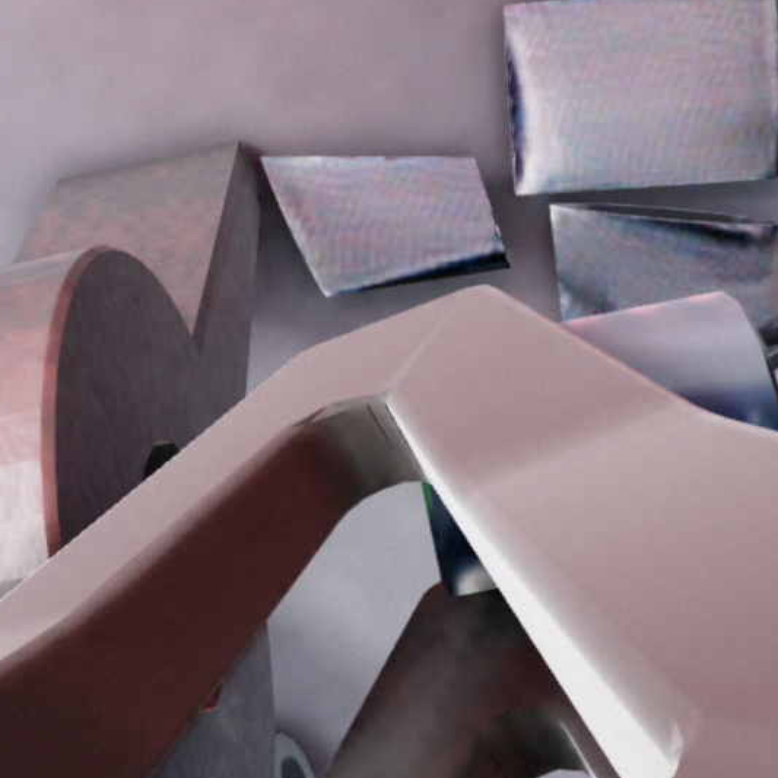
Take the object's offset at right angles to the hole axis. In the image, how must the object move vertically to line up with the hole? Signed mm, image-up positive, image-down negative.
-3.4 mm
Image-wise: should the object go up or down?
Down
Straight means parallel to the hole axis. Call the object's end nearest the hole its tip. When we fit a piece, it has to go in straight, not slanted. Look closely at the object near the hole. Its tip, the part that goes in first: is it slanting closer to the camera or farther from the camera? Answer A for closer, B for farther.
A
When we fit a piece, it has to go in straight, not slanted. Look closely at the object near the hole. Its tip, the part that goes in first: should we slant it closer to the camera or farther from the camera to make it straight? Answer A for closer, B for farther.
B
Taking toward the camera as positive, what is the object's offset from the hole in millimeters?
7.7 mm
